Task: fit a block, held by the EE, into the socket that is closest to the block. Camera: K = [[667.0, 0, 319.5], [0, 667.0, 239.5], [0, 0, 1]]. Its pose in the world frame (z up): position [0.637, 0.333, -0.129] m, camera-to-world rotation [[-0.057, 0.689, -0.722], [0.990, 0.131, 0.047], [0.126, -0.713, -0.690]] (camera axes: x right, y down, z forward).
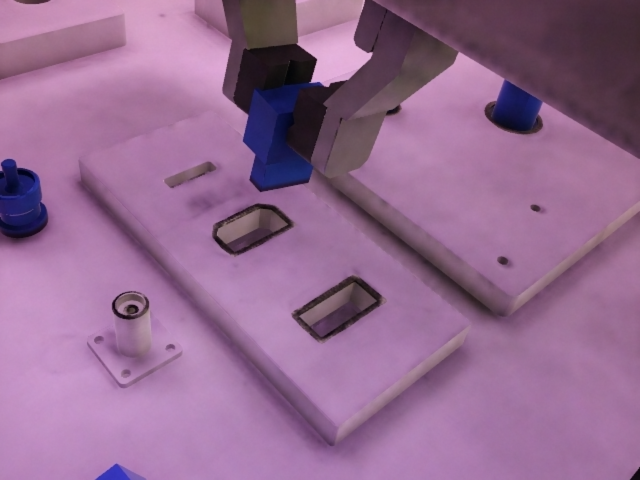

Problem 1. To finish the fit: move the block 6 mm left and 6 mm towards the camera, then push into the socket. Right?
Not yet. Swing the block's tail end 8° left and 5° towards the camera, pivoting on its bottom. Roll it 7° counterclockwise, as seen from its tail end. Then make that move, and push it straight in.
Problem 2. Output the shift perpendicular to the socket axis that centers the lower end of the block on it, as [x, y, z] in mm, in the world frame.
[6.5, -5.8, 0.0]
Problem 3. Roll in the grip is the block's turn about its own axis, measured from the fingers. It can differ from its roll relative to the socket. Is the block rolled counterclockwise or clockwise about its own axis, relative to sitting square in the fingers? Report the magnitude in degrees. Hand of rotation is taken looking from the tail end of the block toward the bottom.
9° clockwise
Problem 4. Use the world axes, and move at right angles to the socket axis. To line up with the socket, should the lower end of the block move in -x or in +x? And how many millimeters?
7 mm +x
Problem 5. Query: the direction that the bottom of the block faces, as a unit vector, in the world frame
[0.09, -0.13, -0.99]
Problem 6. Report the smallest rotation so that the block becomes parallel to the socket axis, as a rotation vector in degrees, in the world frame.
[7, 5, 0]
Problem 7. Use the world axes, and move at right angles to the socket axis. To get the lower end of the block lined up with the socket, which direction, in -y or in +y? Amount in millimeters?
6 mm -y
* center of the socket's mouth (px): (251, 226)
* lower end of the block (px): (277, 179)
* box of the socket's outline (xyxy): [216, 207, 287, 250]
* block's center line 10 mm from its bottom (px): (285, 149)
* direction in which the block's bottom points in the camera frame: [-0.25, 0.75, 0.61]
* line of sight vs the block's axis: 56°
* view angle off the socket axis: 47°
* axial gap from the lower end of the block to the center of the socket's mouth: 13 mm
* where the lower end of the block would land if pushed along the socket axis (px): (273, 214)
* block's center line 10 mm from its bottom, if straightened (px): (280, 150)
